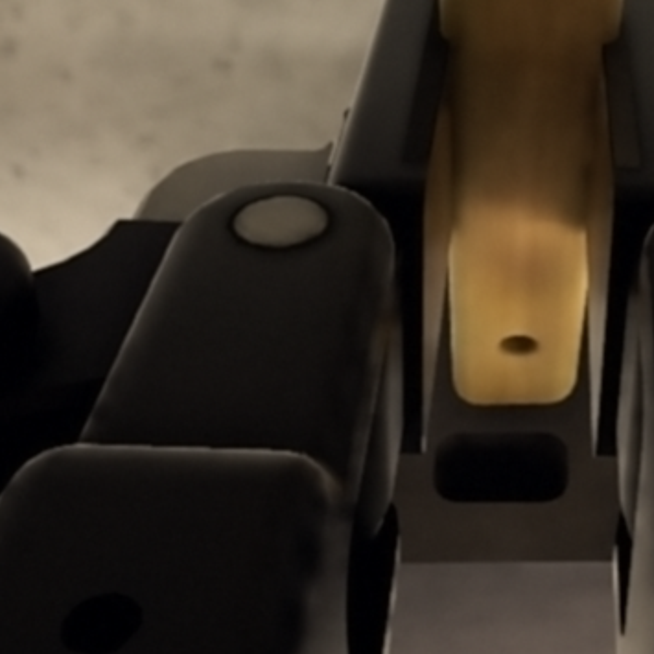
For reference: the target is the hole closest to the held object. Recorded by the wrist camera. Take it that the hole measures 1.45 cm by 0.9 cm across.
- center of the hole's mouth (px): [501, 466]
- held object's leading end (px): [513, 380]
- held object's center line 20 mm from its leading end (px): [518, 273]
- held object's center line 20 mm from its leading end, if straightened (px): [515, 252]
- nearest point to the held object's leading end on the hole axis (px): [501, 433]
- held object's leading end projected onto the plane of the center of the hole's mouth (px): [513, 413]

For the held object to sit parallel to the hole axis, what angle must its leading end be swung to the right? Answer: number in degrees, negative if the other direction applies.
0.9

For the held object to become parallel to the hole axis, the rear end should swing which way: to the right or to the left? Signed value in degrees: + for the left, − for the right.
0.9

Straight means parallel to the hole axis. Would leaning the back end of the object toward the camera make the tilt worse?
Yes

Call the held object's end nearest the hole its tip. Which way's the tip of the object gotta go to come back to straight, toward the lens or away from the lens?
Toward

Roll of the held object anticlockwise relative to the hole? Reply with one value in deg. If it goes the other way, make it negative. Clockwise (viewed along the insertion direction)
2.0

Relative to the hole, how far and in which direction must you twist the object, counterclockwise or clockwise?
Twist it 2.0° clockwise.

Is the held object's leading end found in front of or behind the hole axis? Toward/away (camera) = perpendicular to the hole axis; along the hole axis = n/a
behind
